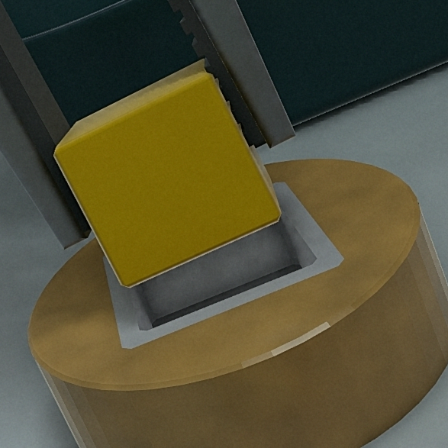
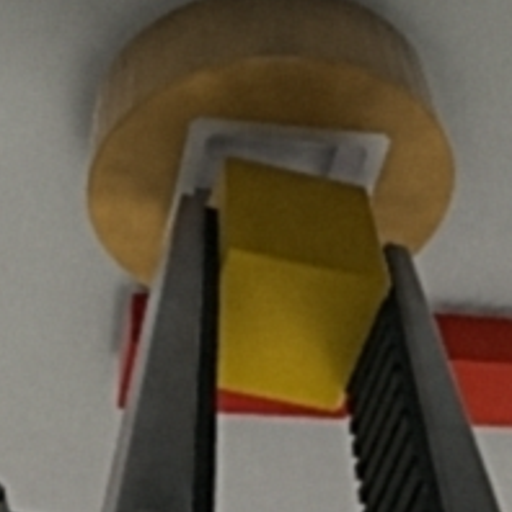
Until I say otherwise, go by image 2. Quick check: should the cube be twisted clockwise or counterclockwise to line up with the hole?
counterclockwise
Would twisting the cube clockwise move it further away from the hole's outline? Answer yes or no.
Yes
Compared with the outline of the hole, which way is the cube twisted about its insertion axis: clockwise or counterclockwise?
It's twisted clockwise.
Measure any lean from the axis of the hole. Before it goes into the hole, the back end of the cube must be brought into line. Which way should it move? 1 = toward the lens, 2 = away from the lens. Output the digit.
2
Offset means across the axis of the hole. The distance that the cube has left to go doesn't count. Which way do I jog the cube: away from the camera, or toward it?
toward
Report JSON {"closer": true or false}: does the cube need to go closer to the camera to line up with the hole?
{"closer": true}
